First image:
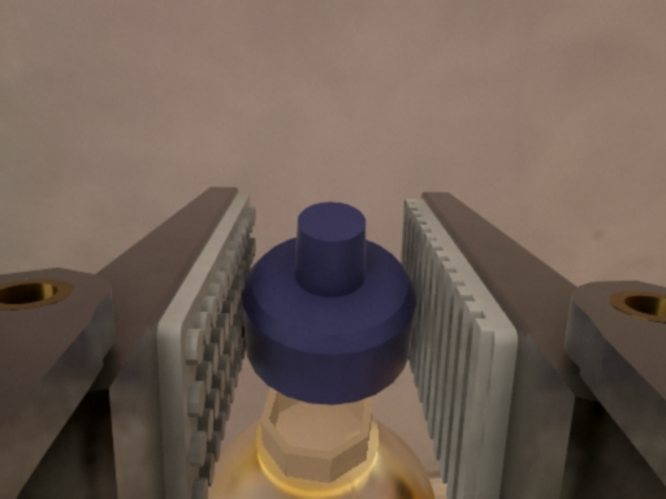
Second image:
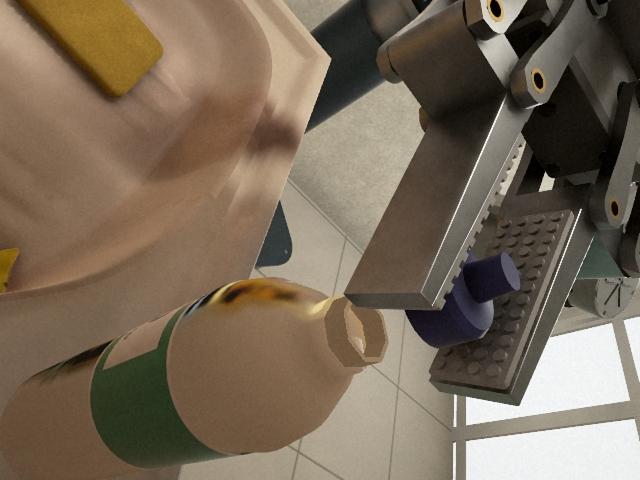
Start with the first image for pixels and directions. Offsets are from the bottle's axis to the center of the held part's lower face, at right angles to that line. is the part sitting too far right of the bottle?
yes
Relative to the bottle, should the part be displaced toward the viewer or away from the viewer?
Away from the viewer
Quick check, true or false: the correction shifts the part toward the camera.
False
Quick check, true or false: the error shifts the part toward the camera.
True
